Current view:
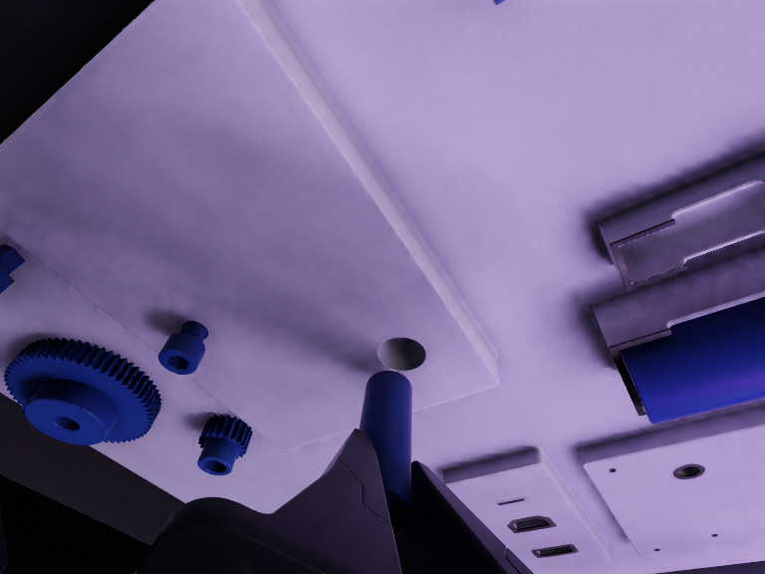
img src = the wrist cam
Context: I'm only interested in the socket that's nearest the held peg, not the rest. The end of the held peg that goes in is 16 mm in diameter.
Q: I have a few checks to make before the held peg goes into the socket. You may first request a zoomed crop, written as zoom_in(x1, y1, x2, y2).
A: zoom_in(280, 280, 550, 550)
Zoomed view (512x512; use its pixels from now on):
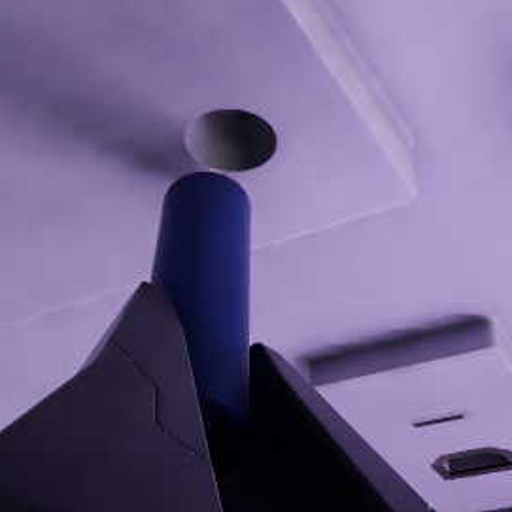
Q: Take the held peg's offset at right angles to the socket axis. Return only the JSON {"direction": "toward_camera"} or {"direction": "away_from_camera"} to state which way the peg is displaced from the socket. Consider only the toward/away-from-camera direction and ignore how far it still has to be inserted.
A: {"direction": "away_from_camera"}
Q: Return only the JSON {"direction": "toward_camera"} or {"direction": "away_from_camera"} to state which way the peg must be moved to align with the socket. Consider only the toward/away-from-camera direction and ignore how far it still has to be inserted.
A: {"direction": "toward_camera"}
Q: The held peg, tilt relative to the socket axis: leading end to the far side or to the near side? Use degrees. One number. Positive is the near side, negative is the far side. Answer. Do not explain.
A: -15
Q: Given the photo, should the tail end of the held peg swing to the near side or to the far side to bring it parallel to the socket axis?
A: Far side
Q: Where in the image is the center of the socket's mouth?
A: (230, 141)
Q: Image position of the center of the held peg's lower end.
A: (207, 207)
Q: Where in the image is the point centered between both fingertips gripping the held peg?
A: (203, 337)
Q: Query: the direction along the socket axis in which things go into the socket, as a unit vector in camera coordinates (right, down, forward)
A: [0.08, -0.63, 0.77]
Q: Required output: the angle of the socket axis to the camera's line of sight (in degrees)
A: 47°
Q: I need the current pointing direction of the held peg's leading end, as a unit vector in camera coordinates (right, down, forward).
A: [0.07, -0.41, 0.91]
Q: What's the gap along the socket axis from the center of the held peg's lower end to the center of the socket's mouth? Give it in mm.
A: 10.2 mm
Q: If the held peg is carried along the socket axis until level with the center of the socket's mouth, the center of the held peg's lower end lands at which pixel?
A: (210, 163)
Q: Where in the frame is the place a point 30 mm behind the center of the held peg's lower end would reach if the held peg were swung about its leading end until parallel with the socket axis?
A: (194, 363)
